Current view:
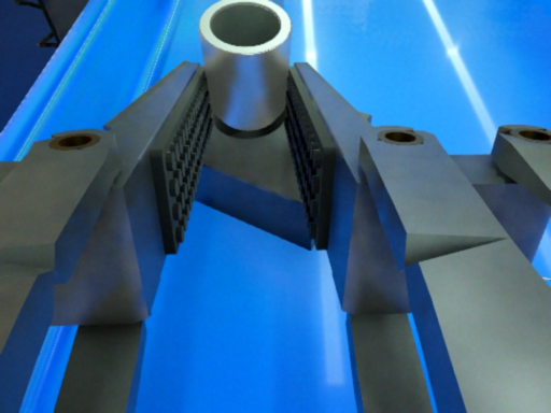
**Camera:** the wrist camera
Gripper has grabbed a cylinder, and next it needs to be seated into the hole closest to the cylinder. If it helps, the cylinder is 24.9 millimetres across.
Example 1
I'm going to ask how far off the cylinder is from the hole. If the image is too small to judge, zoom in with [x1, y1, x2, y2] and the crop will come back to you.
[130, 0, 420, 290]
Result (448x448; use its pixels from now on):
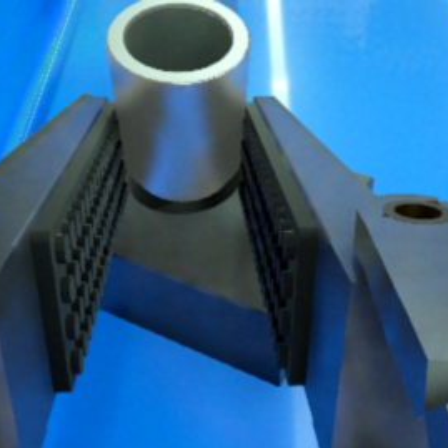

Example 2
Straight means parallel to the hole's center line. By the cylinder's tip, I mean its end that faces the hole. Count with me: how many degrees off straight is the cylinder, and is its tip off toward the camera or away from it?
9 degrees, away from the camera.
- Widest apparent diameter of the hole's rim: 114 px
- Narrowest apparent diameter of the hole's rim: 71 px
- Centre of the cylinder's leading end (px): (183,165)

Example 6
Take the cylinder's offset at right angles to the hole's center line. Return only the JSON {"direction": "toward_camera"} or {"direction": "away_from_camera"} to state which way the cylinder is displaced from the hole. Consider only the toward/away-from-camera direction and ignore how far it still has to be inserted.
{"direction": "toward_camera"}
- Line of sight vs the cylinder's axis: 45°
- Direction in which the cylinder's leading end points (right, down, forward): [-0.03, 0.51, 0.86]

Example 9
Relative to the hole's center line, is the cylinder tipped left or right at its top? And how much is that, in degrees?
Right, 3°

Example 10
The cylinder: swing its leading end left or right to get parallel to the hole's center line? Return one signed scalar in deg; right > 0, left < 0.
3
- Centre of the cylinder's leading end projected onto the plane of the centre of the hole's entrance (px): (187,207)
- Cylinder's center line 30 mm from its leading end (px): (178,41)
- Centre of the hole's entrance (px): (184,176)
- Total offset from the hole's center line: 1.17 cm
